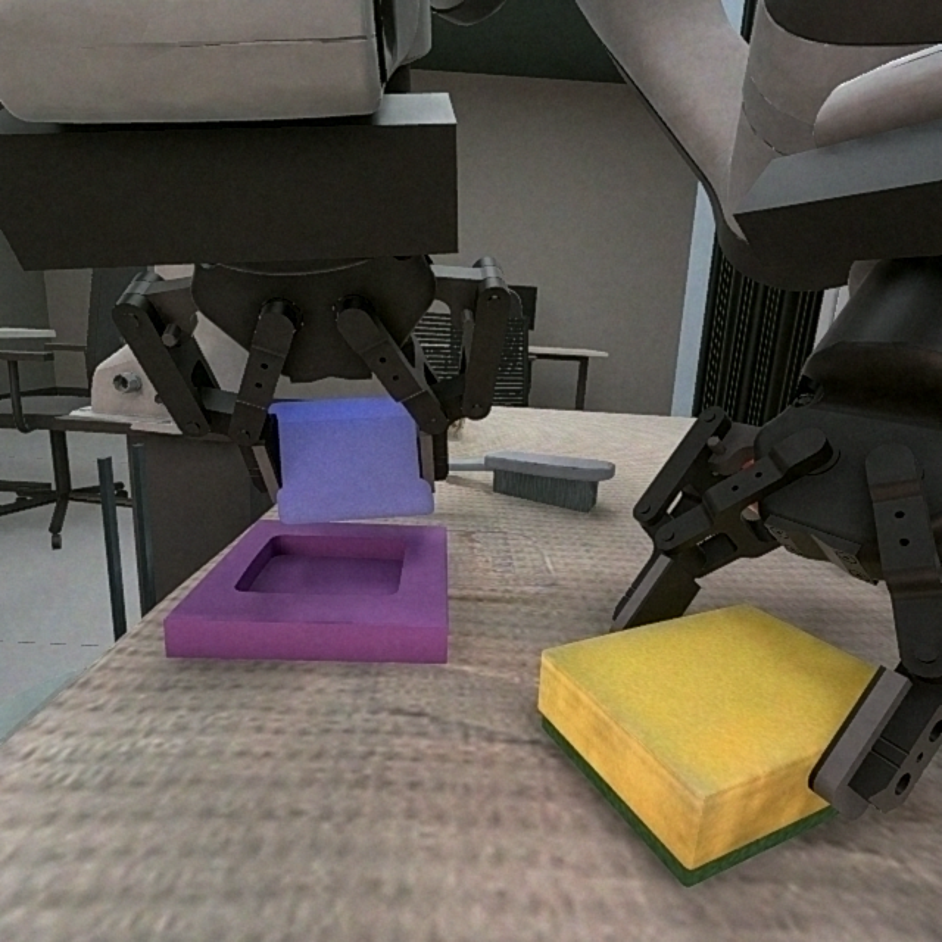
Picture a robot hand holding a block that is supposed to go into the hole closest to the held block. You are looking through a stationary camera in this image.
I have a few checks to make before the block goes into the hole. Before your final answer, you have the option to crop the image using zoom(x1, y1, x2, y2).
zoom(120, 320, 530, 730)
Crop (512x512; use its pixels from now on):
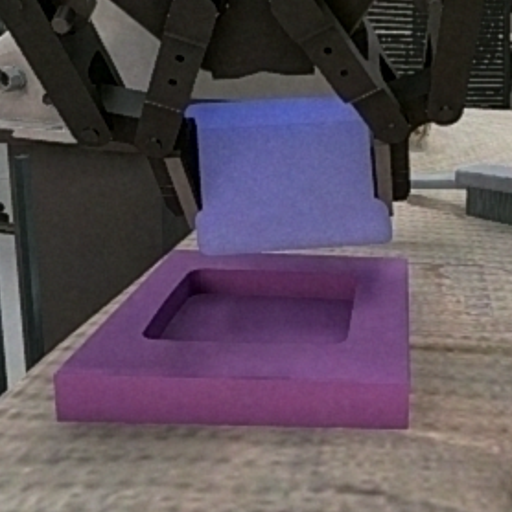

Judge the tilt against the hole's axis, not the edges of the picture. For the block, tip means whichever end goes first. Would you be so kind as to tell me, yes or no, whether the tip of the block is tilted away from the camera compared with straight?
No

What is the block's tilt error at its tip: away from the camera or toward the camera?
The tip is off by 19° toward the camera.

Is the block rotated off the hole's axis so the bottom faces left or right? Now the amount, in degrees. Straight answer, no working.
right, 3°

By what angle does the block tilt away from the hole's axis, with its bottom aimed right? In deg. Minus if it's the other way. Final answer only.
3

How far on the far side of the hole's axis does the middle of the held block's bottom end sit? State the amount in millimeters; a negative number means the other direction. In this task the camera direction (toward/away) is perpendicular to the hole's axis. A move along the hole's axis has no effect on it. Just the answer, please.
10.1

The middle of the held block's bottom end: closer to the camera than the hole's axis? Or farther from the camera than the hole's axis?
farther

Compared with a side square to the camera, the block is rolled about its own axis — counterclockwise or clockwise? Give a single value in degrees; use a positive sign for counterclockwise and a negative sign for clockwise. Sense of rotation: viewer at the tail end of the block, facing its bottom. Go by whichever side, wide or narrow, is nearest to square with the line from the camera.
-7

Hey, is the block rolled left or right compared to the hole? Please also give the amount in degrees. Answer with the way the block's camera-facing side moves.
0°

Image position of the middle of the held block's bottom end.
[304, 249]

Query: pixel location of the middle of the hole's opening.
[260, 302]

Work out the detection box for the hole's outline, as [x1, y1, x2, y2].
[132, 267, 358, 346]

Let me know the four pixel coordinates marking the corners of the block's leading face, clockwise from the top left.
[194, 257], [237, 253], [391, 243], [389, 243]

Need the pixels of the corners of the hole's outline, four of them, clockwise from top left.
[191, 267], [358, 273], [346, 346], [132, 339]

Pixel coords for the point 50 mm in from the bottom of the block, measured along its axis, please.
[298, 127]

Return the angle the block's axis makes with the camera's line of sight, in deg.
90°

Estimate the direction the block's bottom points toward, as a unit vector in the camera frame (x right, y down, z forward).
[0.07, 1.00, -0.07]

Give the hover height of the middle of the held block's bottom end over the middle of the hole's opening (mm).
18.4 mm

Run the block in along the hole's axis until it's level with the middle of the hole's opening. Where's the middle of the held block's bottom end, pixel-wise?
[304, 291]

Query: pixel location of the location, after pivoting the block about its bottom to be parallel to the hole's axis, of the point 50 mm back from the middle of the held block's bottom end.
[306, 127]
